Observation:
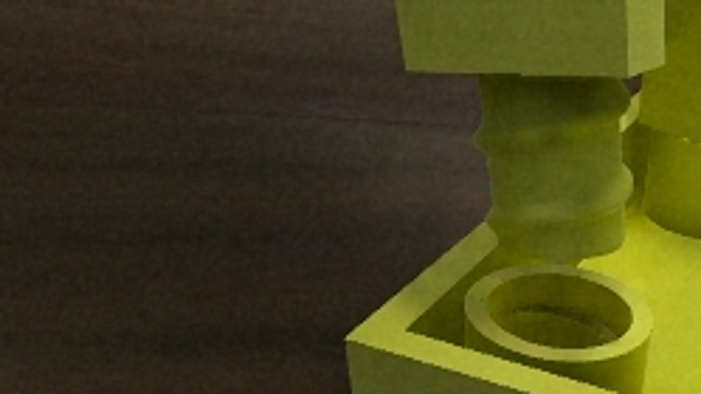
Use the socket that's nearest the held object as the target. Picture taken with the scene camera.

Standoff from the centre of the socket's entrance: 12 mm
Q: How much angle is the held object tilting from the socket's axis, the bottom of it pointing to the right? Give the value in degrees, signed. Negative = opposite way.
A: 8.0
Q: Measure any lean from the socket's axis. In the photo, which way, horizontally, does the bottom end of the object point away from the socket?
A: Right
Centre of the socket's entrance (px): (561, 309)
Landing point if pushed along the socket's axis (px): (558, 310)
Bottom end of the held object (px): (561, 244)
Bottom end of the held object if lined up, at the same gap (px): (565, 243)
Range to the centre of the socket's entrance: 14.6 cm
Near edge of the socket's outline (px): (558, 348)
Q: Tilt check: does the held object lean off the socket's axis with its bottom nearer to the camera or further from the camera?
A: Nearer
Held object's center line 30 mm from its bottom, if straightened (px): (573, 39)
